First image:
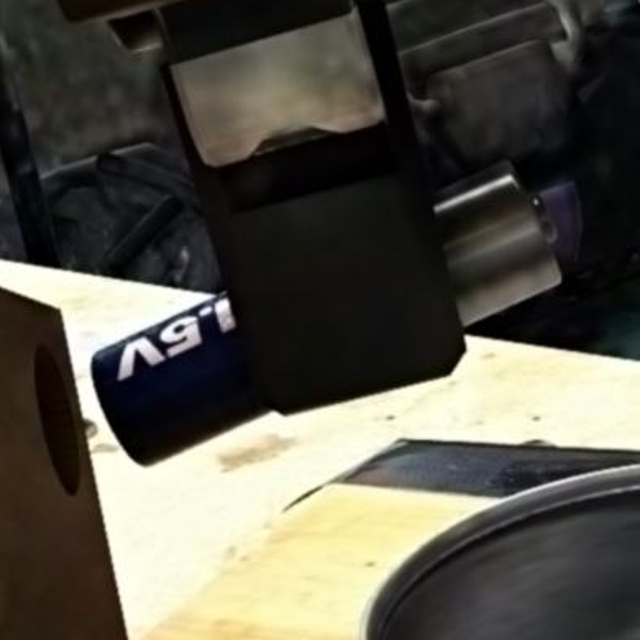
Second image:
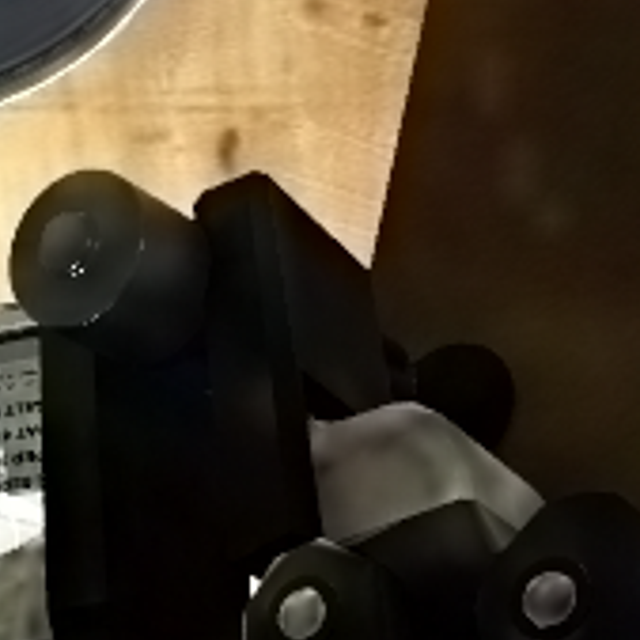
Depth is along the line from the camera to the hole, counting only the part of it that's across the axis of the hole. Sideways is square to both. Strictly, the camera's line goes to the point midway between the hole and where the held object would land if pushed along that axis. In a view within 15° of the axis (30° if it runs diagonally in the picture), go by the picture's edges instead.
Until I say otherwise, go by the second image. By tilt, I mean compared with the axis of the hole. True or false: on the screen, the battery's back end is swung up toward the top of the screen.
False

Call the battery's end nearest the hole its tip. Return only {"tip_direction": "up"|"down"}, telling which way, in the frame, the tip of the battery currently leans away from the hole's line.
{"tip_direction": "up"}

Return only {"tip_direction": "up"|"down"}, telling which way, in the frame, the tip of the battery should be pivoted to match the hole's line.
{"tip_direction": "down"}

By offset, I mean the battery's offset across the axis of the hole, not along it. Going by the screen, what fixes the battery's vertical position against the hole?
Bring it higher

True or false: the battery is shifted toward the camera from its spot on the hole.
False

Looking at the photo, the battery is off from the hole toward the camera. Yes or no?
No

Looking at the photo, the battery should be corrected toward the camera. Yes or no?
Yes

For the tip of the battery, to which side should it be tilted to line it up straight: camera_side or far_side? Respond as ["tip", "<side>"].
["tip", "camera_side"]
